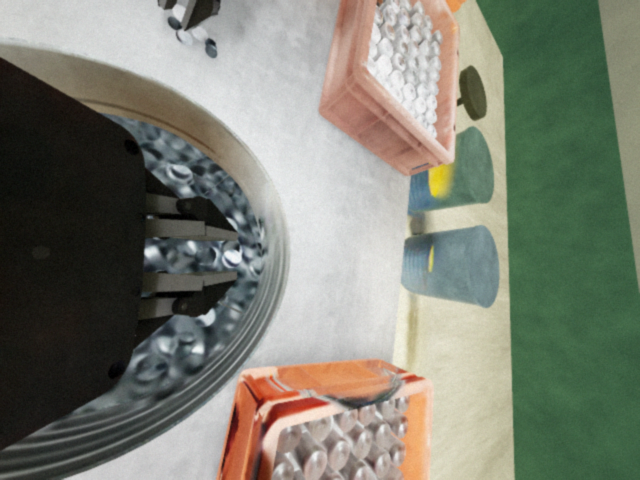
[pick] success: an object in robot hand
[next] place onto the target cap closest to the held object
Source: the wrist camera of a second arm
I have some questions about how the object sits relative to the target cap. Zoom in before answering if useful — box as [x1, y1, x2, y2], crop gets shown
[130, 0, 230, 100]
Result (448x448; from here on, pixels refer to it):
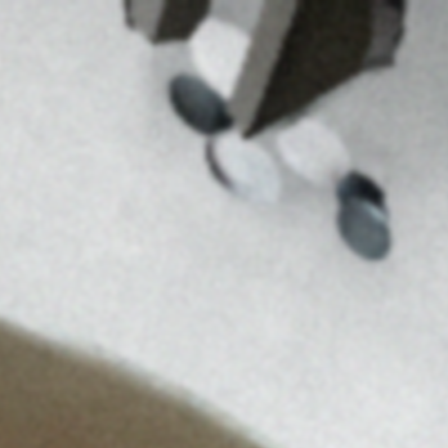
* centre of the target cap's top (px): (244, 164)
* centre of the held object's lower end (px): (232, 66)
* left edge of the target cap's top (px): (205, 144)
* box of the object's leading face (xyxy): [190, 25, 272, 106]
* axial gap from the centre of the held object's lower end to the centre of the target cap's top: 22.8 mm
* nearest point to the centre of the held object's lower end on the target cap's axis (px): (248, 95)
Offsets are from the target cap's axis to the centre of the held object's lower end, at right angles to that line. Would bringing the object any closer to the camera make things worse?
No
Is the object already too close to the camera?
No
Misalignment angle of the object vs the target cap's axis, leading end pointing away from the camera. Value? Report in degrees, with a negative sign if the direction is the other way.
+5.7
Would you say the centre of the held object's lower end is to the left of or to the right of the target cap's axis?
left
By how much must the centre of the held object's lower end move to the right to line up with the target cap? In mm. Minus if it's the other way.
+4.2
